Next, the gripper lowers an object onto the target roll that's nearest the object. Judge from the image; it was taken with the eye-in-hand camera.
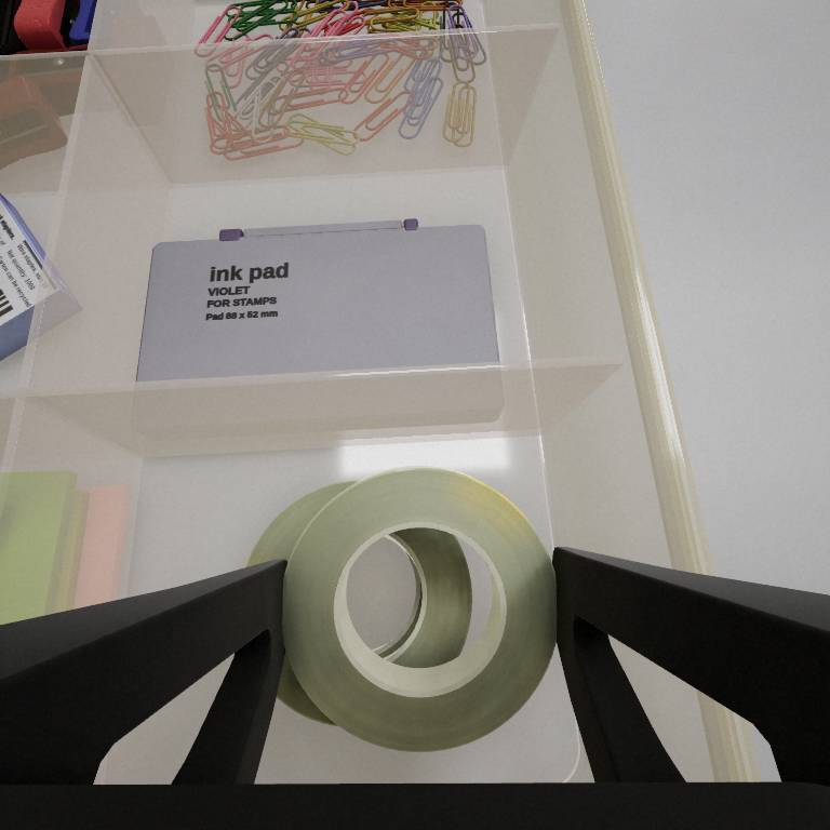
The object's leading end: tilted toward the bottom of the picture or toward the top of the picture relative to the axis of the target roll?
up

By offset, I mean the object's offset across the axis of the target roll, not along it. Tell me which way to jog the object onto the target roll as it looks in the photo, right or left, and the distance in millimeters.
Left, 14 millimeters
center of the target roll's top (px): [355, 595]
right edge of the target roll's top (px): [473, 595]
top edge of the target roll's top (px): [359, 479]
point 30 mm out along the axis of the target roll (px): [332, 592]

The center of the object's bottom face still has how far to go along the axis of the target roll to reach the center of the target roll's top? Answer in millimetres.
Can't tell exactly when looking along the axis: probably 0 to 14 mm. A side view would settle it.
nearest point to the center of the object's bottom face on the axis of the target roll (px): [348, 594]
